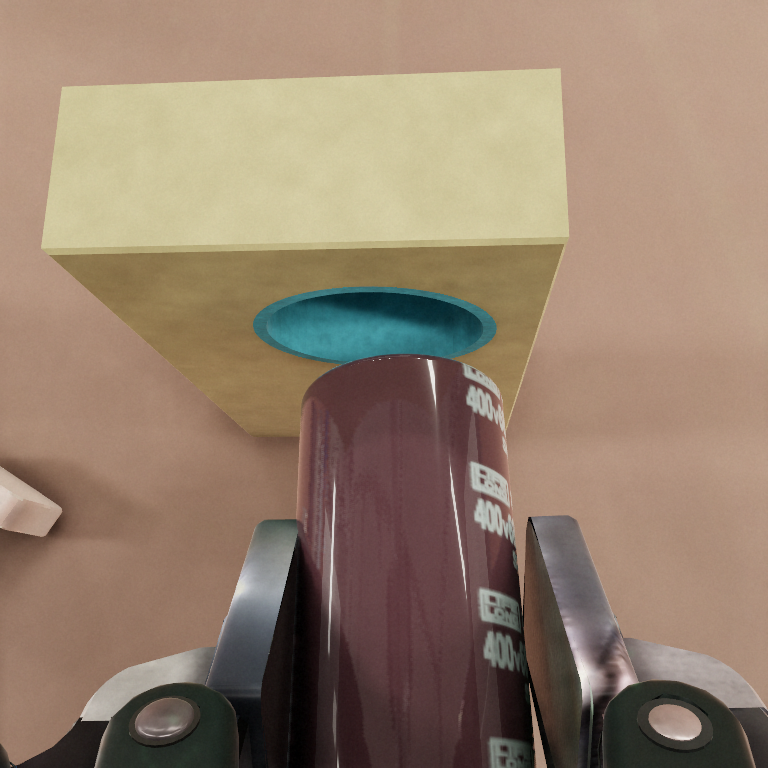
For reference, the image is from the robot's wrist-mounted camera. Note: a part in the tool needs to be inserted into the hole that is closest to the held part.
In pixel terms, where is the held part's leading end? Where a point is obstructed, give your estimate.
(401, 402)
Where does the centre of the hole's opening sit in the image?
(374, 332)
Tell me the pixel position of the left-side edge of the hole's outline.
(267, 331)
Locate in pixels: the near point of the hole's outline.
(373, 292)
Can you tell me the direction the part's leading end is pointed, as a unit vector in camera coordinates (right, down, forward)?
[-0.01, -0.87, 0.49]
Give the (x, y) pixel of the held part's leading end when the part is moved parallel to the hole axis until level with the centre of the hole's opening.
(401, 335)
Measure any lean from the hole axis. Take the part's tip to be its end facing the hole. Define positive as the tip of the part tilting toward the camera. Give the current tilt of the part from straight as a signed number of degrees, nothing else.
-14
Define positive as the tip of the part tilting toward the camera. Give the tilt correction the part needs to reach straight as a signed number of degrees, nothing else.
14
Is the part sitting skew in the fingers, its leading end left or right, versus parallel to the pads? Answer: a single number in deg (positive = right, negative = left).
0
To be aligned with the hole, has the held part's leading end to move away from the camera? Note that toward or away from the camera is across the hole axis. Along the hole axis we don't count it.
No
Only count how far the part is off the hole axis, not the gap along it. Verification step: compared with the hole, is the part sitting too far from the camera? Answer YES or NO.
YES
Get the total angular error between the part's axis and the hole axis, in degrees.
14°
